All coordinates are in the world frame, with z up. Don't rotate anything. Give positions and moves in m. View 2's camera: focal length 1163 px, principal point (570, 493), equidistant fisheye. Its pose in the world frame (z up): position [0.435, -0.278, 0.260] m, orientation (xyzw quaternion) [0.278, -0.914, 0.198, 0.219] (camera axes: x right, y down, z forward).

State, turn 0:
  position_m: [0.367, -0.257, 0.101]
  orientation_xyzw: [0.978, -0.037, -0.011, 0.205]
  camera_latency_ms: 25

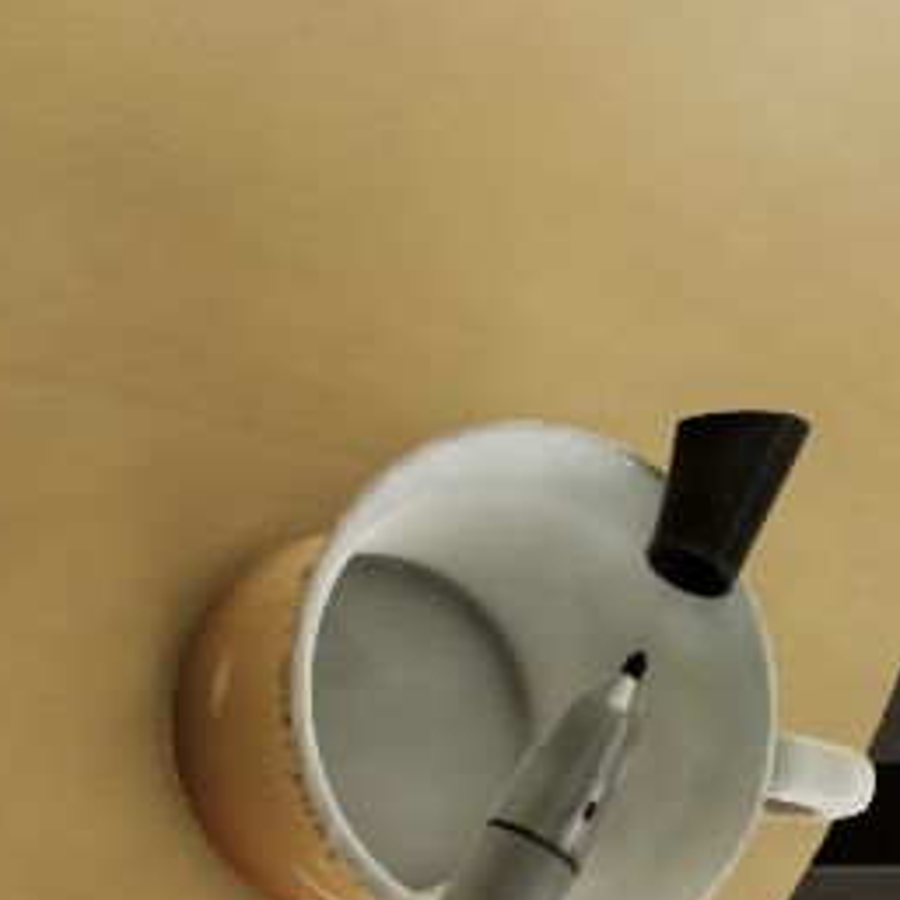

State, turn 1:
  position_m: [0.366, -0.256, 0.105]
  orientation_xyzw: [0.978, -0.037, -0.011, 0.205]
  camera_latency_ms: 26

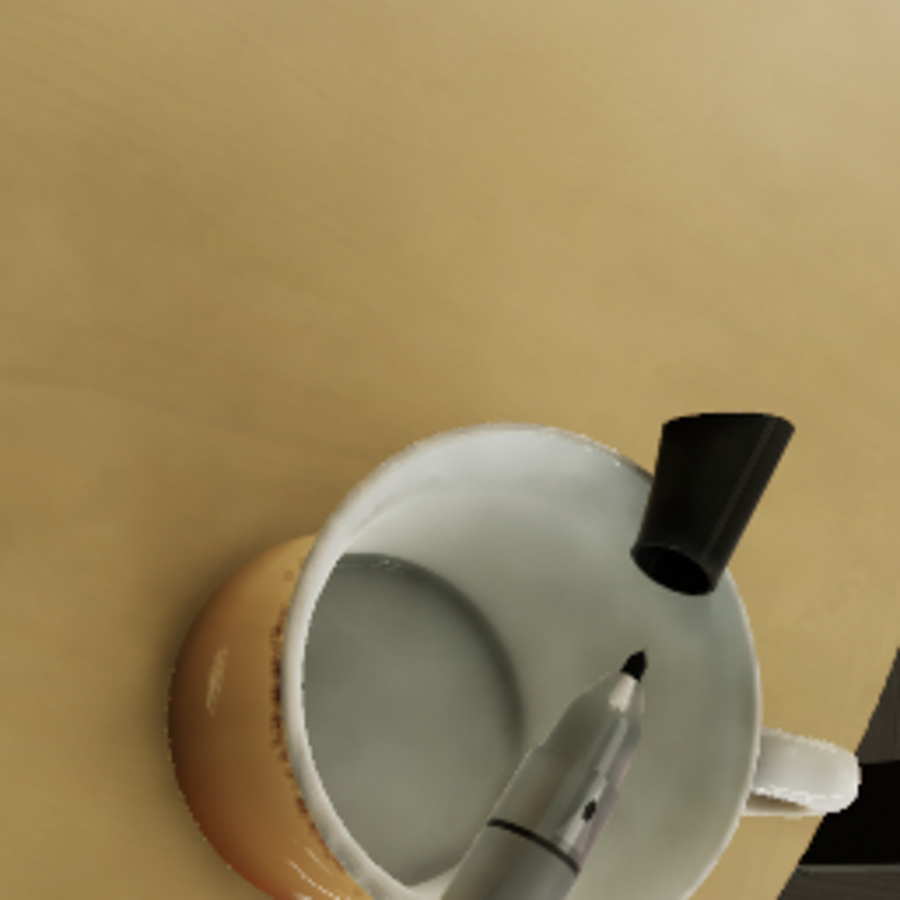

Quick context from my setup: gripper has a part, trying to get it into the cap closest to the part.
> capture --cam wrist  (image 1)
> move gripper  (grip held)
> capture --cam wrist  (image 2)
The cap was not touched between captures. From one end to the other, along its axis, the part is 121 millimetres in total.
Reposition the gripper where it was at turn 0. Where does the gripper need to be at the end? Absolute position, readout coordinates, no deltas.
[0.367, -0.257, 0.101]
